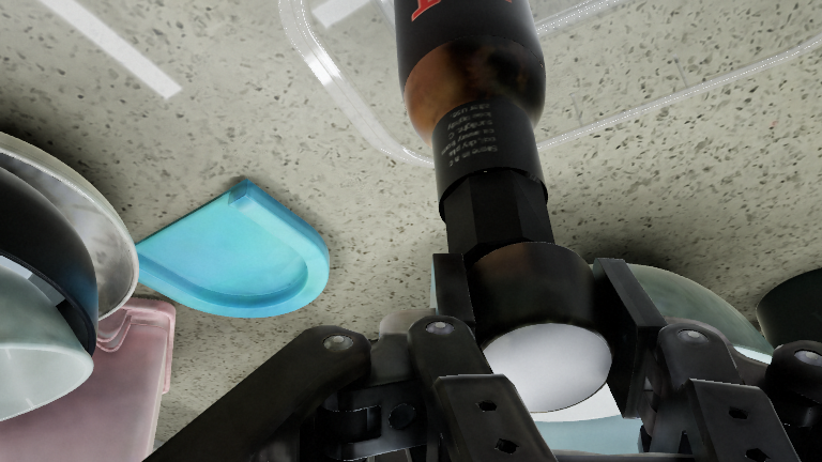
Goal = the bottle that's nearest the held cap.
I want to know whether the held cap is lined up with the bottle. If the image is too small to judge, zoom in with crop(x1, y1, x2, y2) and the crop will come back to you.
crop(370, 202, 630, 462)
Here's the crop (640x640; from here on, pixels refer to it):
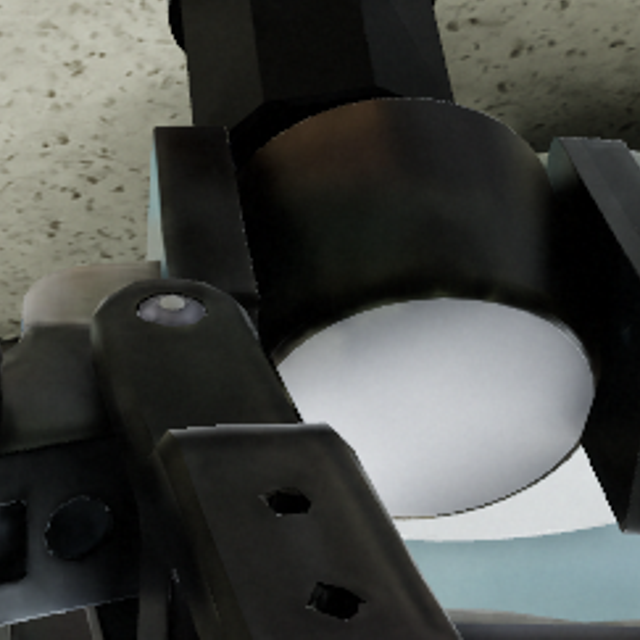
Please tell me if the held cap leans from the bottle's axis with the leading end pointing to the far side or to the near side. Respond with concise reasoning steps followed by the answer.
If it were straight, the held cap would be seen about 58° from end-on
It's seen about 45° from end-on
Its back end leans 58 - 45 = 13° to the near side, so its leading end points to the far side
So: far side
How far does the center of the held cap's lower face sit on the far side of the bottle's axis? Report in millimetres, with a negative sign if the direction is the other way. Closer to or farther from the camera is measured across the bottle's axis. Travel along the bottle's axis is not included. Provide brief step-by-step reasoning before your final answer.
Leading end at [384, 221], bottle at [330, 169]
Gap along the axis ≈ 5.8 mm
Pushed straight on, it lands at [375, 174]
Its miss has a component of 12.1 px to the far side
Scale that way ≈ 5.37 px/mm
Offset = 12.1 / 5.37 = 2.3 mm
So: 2.3
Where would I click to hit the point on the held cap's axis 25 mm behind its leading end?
[420, 417]
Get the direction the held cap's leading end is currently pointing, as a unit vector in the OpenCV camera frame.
[0.00, -0.64, 0.77]
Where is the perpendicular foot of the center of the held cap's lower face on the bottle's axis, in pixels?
[337, 216]
